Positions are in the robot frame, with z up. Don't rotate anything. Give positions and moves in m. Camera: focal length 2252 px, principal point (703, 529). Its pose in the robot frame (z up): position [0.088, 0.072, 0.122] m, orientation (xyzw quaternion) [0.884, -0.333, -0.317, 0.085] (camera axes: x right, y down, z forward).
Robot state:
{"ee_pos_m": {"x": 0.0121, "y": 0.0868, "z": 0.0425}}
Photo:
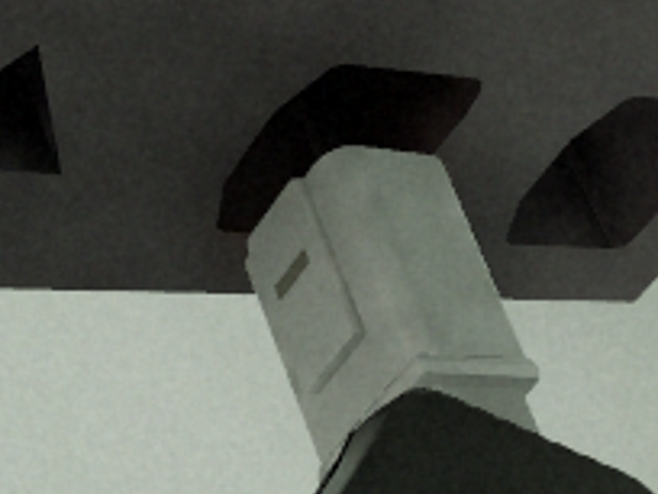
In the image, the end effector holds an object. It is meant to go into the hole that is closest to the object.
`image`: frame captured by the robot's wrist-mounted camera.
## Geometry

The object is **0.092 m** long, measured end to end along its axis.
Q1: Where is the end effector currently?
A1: {"x": 0.0121, "y": 0.0868, "z": 0.0425}

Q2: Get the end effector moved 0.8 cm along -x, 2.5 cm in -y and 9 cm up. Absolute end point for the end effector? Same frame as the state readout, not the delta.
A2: {"x": 0.0041, "y": 0.0618, "z": 0.1325}
